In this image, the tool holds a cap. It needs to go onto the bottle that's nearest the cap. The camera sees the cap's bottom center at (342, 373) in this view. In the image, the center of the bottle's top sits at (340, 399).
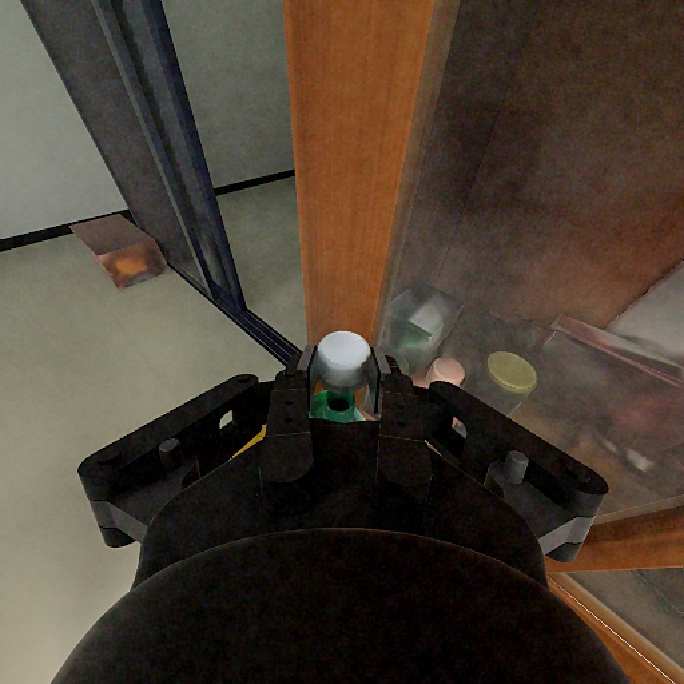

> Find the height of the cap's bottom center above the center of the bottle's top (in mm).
28.4
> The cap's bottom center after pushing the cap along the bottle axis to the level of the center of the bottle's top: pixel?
(340, 396)
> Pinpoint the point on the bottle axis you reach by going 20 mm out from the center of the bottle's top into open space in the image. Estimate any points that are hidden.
(341, 383)
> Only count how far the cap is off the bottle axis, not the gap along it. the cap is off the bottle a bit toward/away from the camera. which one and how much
away, 2.3 mm
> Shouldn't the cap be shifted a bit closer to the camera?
Yes
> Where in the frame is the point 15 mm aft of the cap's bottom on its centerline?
(343, 357)
